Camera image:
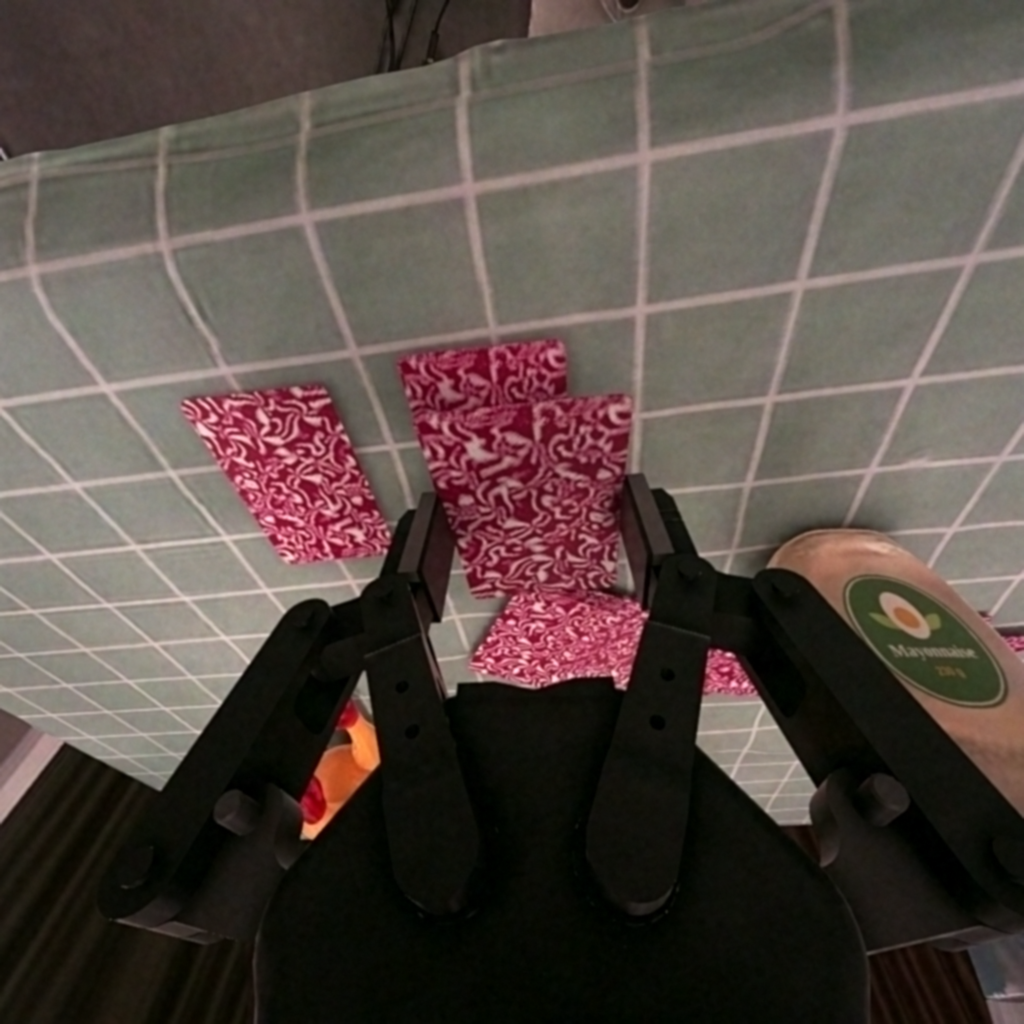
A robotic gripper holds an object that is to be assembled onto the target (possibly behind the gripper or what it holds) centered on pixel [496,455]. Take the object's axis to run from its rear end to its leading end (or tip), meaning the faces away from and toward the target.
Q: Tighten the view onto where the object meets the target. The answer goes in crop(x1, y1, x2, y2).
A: crop(340, 230, 780, 670)
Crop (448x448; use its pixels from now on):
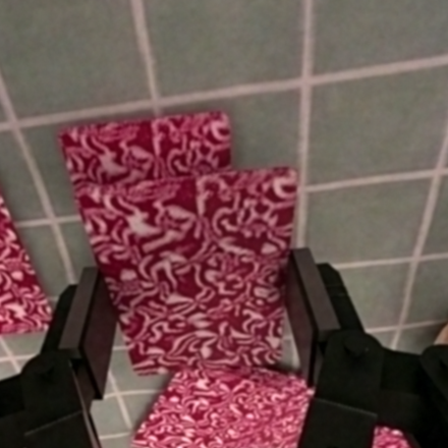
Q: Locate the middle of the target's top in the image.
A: [159, 229]
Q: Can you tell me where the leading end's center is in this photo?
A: [197, 288]
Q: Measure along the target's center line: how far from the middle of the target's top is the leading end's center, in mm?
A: 36.4 mm
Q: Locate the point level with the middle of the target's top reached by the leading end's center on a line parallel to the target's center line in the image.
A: [195, 225]
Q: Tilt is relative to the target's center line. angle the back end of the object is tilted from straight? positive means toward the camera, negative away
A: -6.1°
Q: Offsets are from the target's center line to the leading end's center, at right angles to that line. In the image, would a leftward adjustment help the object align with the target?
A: Yes
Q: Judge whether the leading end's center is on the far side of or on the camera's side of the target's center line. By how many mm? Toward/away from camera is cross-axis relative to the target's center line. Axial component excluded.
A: 2.1 mm to the camera's side
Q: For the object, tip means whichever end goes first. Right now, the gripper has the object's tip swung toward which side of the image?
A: Left
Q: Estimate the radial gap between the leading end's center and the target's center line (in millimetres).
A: 13.7
